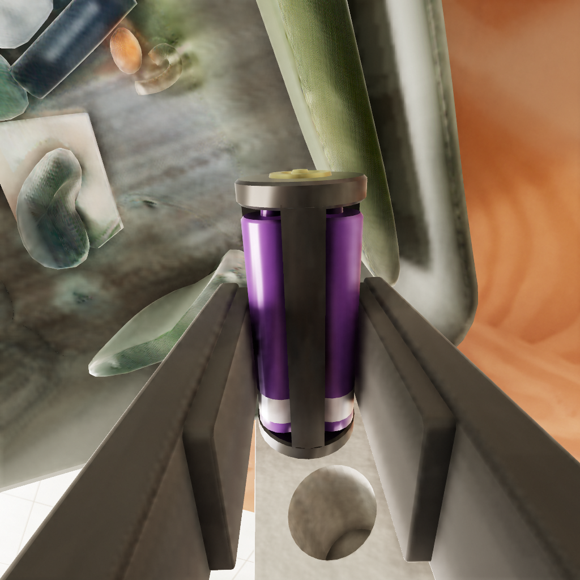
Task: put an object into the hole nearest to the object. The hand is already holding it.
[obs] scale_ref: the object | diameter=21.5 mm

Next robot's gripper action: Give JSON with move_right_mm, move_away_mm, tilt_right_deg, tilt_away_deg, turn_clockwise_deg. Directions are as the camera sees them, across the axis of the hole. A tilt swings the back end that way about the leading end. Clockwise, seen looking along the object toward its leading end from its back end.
{"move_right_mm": -3.3, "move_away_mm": 1.6, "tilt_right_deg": -17, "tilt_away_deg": 6, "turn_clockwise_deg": 0}
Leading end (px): (306, 419)
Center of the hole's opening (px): (330, 506)
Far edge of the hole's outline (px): (315, 470)
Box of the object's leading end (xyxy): [259, 388, 353, 460]
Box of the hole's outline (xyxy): [288, 465, 376, 559]
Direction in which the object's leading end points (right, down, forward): [0.04, 0.92, 0.40]
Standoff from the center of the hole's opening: 31.5 mm
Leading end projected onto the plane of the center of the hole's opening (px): (344, 505)
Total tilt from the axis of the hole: 18 degrees
